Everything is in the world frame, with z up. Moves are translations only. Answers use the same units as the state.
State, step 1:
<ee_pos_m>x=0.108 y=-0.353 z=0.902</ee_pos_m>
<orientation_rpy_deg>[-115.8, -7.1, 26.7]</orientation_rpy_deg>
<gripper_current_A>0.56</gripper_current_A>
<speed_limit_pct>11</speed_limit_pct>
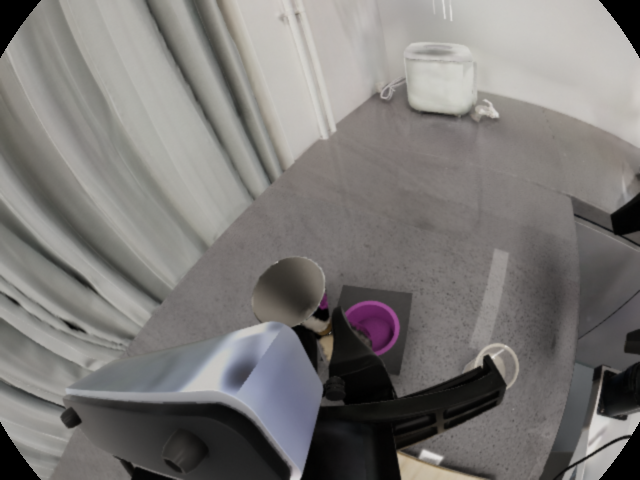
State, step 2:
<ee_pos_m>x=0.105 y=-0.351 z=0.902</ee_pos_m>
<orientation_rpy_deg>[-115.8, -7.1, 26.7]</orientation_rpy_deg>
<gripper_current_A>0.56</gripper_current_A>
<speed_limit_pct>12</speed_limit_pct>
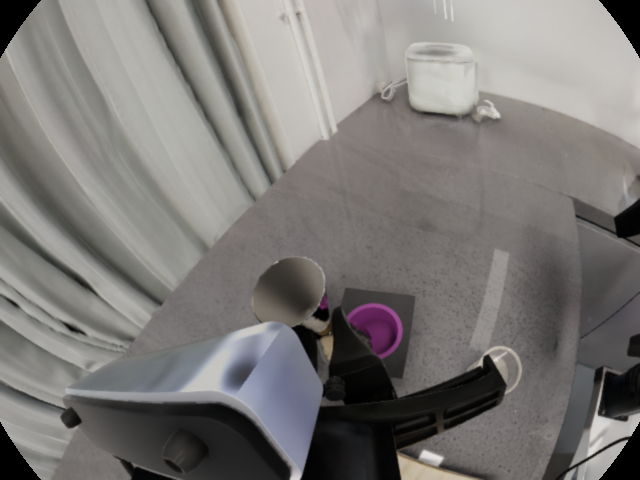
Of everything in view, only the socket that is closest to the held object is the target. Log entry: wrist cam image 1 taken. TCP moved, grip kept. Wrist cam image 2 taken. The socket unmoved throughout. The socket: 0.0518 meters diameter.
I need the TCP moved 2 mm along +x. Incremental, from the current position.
x=0.002 y=0.000 z=0.000

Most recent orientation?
[-115.8, -7.1, 26.7]
